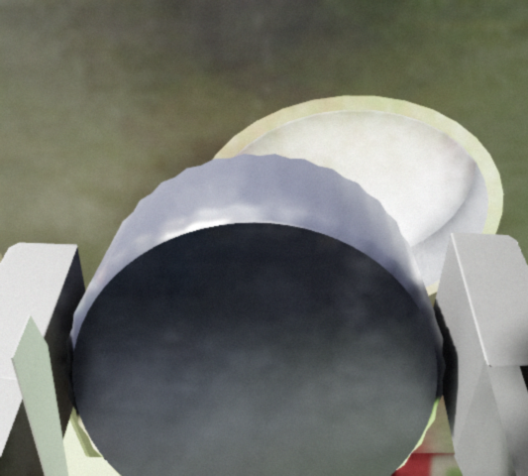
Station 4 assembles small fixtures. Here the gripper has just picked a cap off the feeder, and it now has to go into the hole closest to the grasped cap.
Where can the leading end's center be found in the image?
(262, 305)
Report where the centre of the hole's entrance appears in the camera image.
(348, 222)
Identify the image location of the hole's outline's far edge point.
(346, 307)
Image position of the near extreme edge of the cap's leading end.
(251, 153)
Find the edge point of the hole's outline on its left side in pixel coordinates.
(209, 226)
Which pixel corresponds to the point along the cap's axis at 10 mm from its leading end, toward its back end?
(259, 348)
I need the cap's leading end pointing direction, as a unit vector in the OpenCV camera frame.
[-0.04, -0.41, 0.91]
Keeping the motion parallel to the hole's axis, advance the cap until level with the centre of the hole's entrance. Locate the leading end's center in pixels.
(266, 169)
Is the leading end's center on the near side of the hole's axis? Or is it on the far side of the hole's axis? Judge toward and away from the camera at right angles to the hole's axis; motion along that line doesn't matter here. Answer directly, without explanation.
Near side
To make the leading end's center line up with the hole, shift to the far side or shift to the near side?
Far side
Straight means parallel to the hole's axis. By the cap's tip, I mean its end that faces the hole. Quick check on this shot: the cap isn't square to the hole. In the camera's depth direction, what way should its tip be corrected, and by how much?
Toward the camera, 22.5°
